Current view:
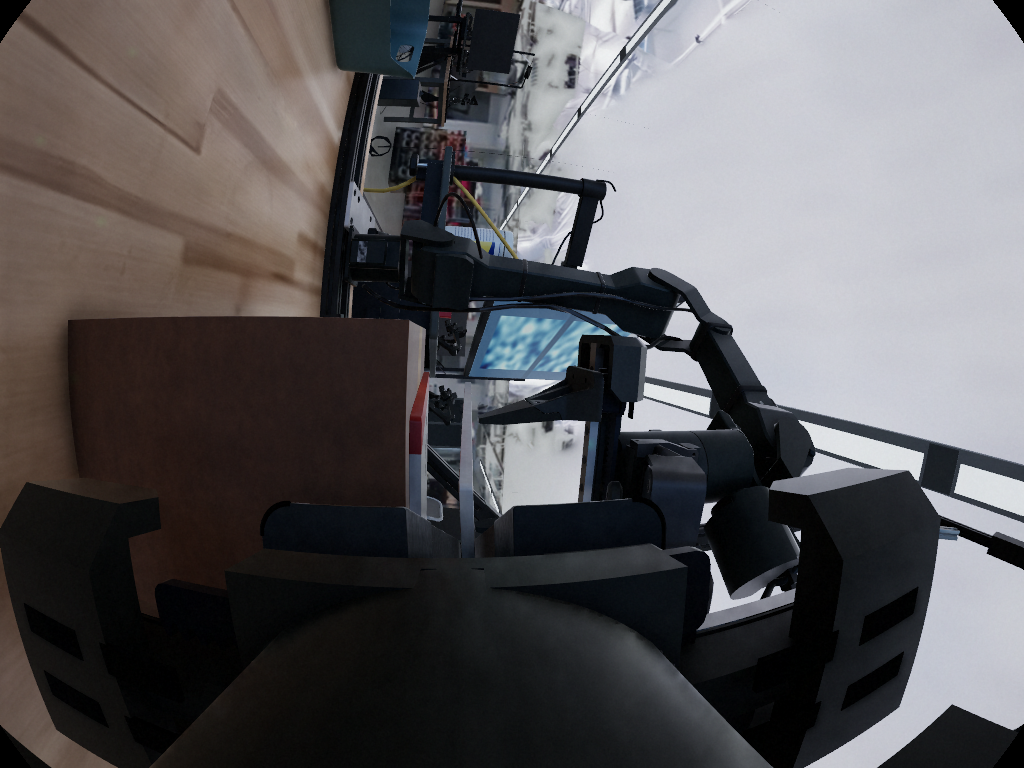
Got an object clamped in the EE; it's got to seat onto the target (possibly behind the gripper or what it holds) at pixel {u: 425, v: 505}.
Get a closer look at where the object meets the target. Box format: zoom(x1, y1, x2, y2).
zoom(180, 208, 740, 768)
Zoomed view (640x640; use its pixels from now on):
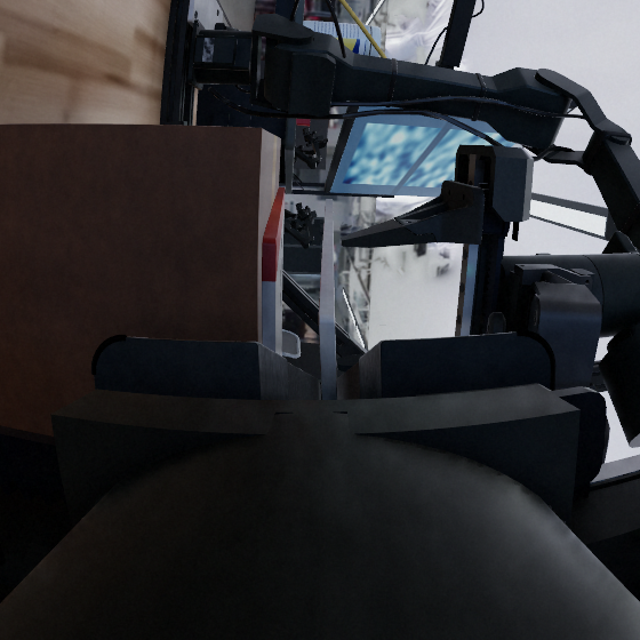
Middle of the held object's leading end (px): [327, 371]
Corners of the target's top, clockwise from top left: [285, 186], [284, 567], [282, 380], [276, 237]
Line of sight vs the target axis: 89°
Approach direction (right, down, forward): [-0.98, -0.04, -0.18]
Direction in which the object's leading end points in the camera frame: [-1.00, 0.01, -0.10]
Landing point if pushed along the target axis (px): [279, 371]
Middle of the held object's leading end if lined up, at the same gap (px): [325, 340]
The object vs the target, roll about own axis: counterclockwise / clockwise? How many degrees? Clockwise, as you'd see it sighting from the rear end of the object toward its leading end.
Counterclockwise, 4°
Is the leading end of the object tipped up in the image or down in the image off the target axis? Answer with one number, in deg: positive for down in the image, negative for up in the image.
1
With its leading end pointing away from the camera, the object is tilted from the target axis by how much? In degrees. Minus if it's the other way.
6
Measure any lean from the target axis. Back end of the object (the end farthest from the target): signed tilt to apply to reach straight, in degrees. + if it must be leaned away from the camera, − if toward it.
6°
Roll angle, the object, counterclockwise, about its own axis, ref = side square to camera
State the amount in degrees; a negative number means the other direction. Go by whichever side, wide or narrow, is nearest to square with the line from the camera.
31
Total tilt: 6°
